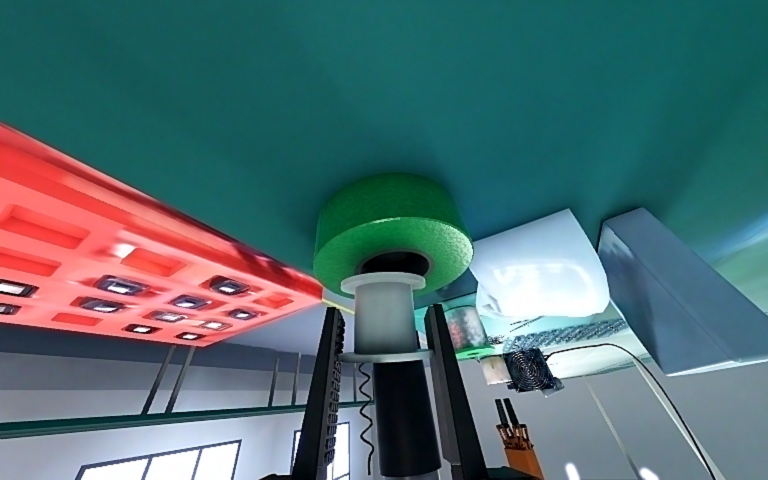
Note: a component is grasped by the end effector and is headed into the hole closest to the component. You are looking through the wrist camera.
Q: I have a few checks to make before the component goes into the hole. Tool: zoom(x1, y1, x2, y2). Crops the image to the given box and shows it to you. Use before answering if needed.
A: zoom(270, 140, 540, 410)
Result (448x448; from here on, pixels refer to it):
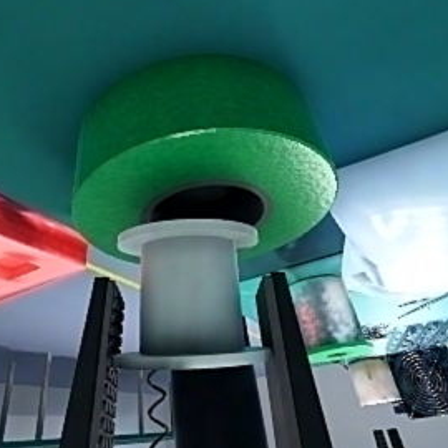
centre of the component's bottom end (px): (187, 237)
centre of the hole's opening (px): (206, 217)
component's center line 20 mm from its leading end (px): (190, 296)
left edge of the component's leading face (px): (119, 241)
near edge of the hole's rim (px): (204, 185)
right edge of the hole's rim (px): (264, 210)
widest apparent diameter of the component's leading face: 140 px
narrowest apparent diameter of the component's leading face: 32 px
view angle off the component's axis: 77°
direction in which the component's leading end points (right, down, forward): [-0.04, -0.91, 0.40]
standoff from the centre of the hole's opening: 19.7 mm
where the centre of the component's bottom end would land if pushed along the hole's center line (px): (182, 192)
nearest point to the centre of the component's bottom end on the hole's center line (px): (212, 259)
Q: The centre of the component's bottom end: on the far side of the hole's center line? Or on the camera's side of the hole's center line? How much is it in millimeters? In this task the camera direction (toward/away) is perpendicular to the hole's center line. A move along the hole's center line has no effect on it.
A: 22.9 mm to the camera's side
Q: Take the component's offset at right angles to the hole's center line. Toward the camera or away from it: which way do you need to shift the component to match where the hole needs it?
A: Away
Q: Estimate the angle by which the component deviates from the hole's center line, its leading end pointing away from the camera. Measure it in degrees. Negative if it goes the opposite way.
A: -13
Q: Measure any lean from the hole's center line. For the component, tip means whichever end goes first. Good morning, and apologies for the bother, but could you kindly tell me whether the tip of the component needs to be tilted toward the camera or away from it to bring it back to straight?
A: Away
